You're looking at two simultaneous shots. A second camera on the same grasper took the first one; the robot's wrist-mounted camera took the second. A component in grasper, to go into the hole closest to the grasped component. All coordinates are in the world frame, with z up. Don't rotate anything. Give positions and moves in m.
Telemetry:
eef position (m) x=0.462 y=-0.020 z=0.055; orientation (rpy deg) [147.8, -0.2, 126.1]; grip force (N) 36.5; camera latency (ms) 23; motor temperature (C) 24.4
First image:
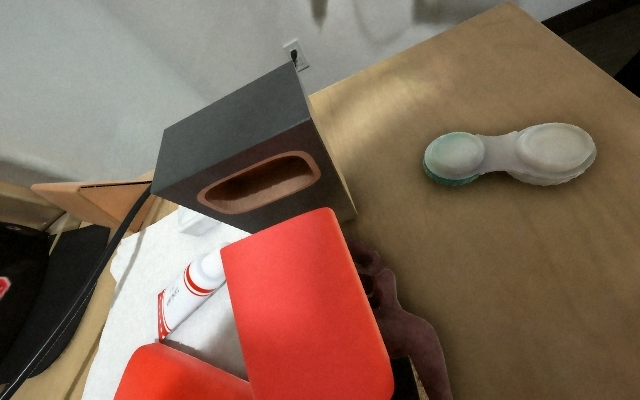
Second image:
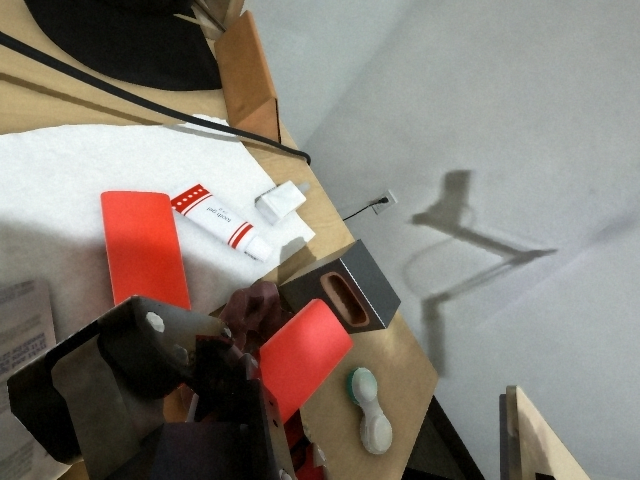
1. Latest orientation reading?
[147.8, -0.2, 126.1]

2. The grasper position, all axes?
x=0.462 y=-0.020 z=0.055
